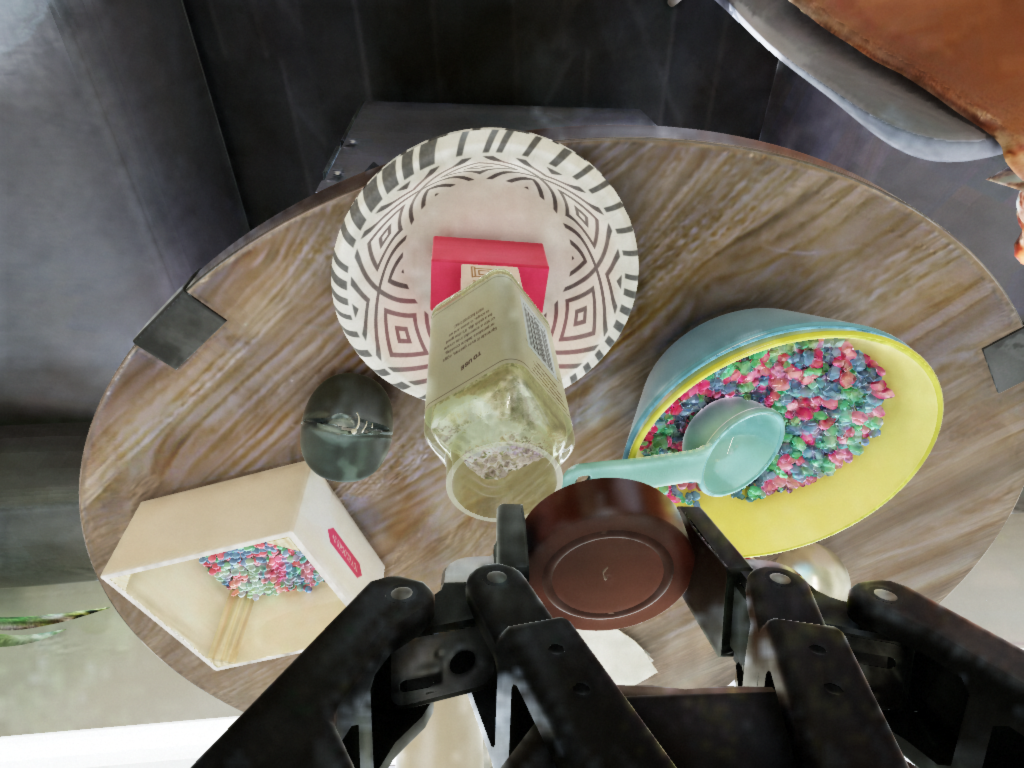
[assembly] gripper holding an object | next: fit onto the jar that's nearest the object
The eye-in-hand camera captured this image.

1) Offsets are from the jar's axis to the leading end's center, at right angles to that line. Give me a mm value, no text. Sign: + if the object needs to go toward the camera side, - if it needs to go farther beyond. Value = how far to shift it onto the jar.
-9.7

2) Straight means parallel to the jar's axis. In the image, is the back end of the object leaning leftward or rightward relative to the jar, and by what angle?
Leftward, 2°

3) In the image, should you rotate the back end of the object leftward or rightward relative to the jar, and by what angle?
Rightward, 2°

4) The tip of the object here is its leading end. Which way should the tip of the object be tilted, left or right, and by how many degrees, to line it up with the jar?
Left, 2 degrees

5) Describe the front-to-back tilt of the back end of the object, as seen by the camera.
Leaning toward the camera

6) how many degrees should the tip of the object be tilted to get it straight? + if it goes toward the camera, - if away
+5°

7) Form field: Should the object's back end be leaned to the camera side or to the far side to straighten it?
The back end should be leaned 5° to the far side.

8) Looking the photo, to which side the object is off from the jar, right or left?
Right

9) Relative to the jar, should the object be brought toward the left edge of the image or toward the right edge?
It should be brought toward the left edge.

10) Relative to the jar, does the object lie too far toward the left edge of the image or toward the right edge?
It lies too far toward the right edge.
